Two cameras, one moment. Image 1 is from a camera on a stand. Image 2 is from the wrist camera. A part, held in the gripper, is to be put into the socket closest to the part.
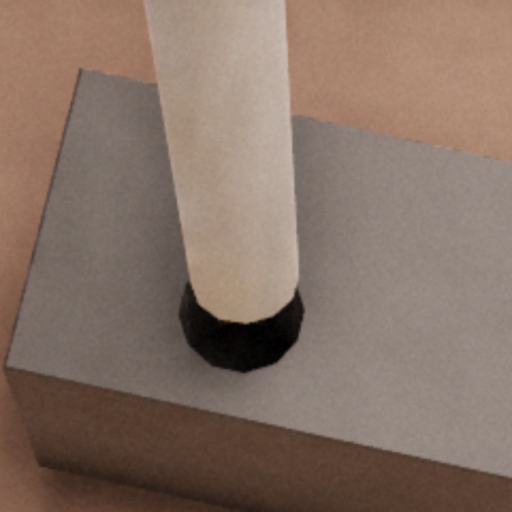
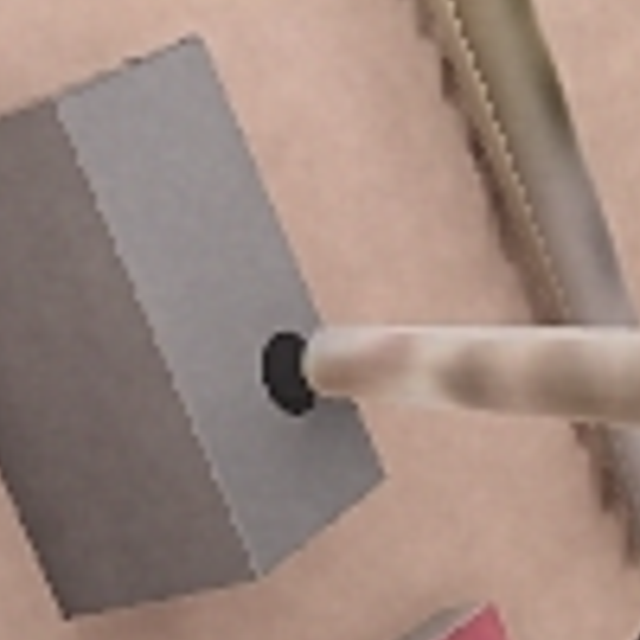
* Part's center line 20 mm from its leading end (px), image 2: (442, 367)
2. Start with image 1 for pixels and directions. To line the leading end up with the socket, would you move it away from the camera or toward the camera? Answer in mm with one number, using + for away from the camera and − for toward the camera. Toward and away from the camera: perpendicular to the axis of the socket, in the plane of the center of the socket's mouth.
-0.4
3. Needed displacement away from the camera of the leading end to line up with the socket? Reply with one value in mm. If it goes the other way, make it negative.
-0.4
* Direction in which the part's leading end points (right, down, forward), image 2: [-0.66, 0.04, 0.75]
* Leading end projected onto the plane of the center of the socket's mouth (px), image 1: (245, 307)
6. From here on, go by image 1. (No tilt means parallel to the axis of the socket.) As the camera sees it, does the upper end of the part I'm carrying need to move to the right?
Yes
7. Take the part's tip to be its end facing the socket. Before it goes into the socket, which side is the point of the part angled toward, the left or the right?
It's angled toward the right.
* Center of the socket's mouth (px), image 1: (241, 312)
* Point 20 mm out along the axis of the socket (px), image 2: (421, 338)
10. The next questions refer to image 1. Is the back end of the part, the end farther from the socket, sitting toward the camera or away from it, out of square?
Away from it
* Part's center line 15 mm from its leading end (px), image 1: (231, 155)
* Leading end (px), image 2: (332, 361)
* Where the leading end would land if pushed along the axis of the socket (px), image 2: (288, 373)
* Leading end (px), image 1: (244, 279)
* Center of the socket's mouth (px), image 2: (291, 373)
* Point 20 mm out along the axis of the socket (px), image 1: (240, 226)
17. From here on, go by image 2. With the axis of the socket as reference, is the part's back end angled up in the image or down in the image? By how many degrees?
Down, 11°
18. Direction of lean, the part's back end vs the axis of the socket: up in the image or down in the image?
Down
